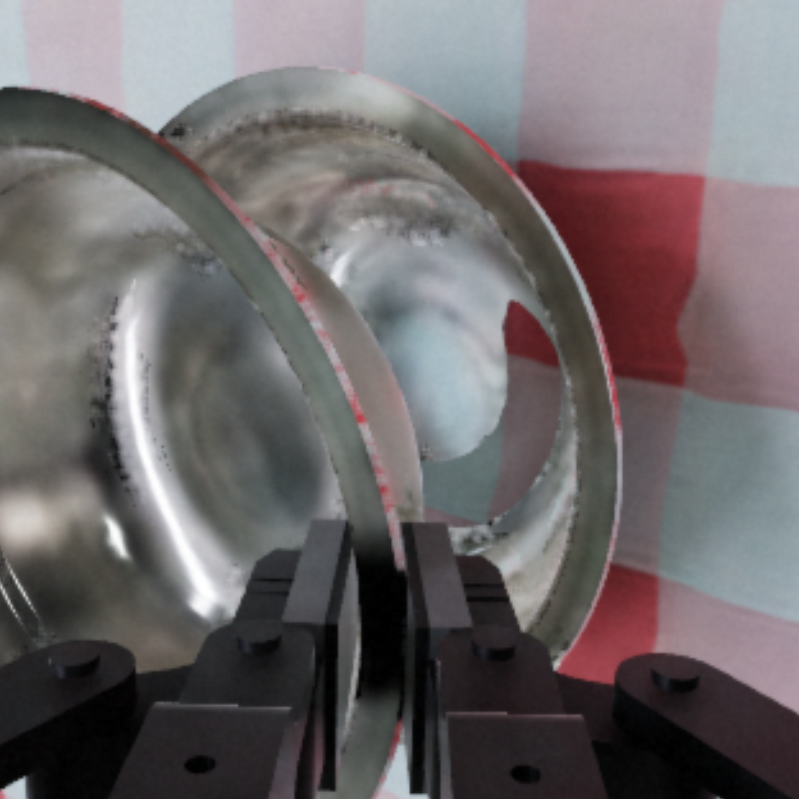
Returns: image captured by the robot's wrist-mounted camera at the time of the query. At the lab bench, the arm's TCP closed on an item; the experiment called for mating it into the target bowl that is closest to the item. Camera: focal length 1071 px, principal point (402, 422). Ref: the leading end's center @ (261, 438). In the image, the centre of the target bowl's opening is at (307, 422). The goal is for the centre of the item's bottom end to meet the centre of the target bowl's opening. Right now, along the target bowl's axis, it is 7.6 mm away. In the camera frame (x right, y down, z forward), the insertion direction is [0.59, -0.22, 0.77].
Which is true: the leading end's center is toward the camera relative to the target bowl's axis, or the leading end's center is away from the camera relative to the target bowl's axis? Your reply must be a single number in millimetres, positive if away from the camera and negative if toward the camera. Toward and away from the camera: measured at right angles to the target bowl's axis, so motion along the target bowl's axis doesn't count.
+6
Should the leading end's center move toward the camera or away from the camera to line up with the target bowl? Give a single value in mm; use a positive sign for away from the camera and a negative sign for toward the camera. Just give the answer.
-6
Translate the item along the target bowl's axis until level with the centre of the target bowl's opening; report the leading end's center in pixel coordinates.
(287, 429)
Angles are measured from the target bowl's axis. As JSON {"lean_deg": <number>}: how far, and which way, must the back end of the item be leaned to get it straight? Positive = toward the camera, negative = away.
{"lean_deg": 2}
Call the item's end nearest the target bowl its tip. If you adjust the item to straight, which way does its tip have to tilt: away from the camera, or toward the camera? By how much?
Away from the camera, 2 degrees
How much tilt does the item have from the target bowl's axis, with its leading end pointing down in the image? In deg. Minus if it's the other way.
-3
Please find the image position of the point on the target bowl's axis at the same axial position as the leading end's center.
(281, 430)
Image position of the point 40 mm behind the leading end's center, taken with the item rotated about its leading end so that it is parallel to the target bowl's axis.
(92, 494)
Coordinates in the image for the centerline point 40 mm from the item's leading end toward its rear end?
(93, 508)
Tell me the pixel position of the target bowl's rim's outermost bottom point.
(404, 710)
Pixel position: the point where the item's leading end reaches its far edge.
(154, 473)
